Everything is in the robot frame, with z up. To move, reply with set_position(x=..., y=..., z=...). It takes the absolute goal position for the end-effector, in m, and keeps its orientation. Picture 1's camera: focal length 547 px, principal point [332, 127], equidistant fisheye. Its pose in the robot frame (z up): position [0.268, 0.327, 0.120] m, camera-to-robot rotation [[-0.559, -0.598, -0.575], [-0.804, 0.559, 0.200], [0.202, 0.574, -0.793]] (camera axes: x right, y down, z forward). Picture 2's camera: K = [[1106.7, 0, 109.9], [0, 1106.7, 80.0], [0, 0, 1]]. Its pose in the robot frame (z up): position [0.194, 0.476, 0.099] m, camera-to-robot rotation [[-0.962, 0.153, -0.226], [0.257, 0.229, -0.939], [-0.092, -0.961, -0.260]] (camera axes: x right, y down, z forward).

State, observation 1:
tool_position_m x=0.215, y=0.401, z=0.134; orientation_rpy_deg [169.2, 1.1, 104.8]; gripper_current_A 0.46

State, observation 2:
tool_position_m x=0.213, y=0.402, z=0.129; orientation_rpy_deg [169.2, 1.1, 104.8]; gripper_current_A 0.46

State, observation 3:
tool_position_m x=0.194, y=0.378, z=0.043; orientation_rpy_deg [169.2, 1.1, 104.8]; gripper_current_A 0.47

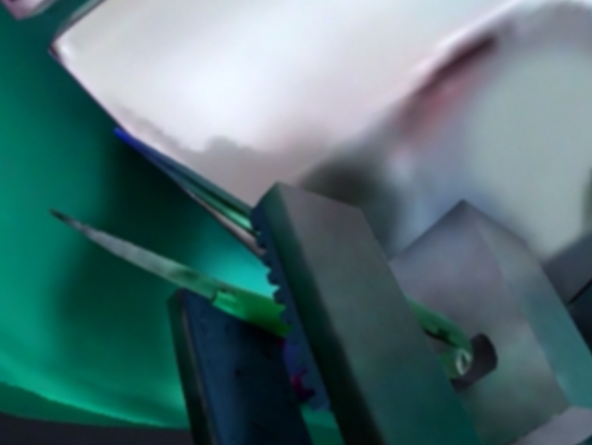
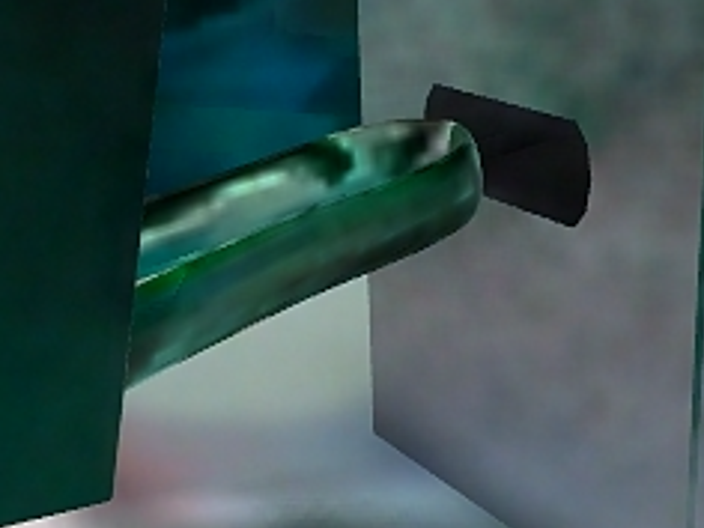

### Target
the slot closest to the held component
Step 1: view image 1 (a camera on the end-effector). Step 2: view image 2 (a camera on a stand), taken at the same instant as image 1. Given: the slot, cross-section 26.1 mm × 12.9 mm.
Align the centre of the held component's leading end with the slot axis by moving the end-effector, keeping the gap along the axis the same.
set_position(x=0.193, y=0.381, z=0.043)
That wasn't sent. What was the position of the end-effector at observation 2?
x=0.213, y=0.402, z=0.129
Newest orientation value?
[169.2, 1.1, 104.8]
